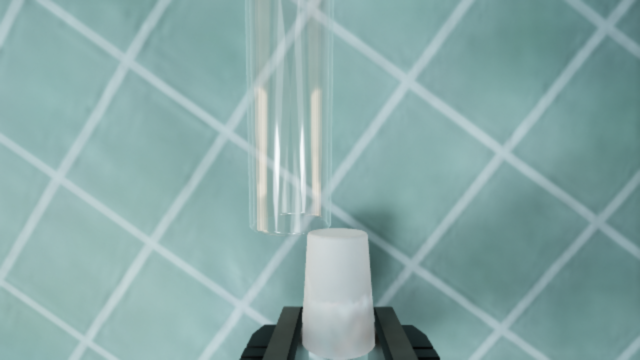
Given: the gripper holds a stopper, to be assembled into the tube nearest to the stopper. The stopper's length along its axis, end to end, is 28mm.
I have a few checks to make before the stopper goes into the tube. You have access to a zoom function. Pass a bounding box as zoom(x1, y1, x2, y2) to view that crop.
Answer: zoom(210, 120, 450, 360)
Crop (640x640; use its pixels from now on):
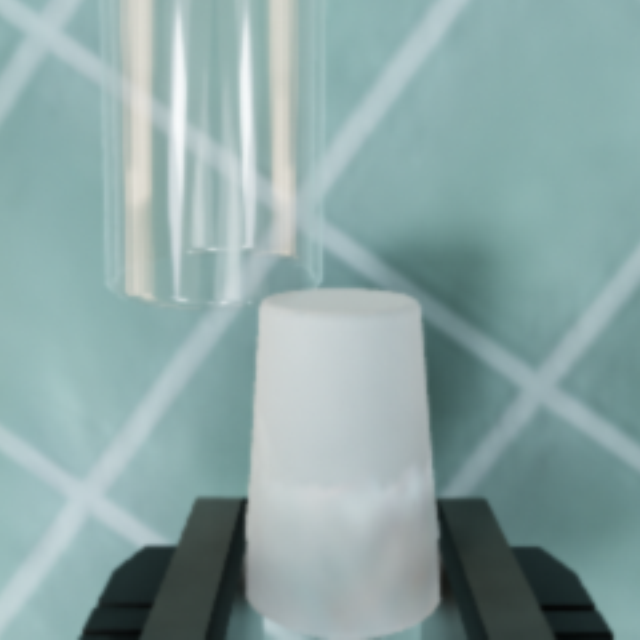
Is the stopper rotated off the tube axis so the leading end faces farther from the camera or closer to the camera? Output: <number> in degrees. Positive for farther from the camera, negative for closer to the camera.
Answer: 8
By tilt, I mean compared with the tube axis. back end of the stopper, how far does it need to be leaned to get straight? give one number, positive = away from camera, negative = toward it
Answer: +8°
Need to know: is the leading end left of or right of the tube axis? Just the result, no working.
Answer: right
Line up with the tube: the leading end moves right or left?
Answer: left
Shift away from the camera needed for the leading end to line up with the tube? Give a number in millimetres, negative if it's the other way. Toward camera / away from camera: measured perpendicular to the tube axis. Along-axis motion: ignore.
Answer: -5
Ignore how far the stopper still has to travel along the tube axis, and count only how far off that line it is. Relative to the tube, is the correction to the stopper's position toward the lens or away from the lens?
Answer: Toward the lens
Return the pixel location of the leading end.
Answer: (339, 298)
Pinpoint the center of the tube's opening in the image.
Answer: (215, 278)
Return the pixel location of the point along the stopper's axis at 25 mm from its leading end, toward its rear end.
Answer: (341, 552)
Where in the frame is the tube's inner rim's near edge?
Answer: (206, 308)
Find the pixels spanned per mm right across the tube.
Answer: 10.8
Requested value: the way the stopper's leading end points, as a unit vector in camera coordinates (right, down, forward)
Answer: [-0.01, -1.00, 0.02]
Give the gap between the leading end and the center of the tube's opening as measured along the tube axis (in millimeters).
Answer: 3 mm
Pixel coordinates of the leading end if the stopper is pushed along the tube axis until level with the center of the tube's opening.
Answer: (340, 266)
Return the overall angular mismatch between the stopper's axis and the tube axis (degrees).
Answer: 8 degrees
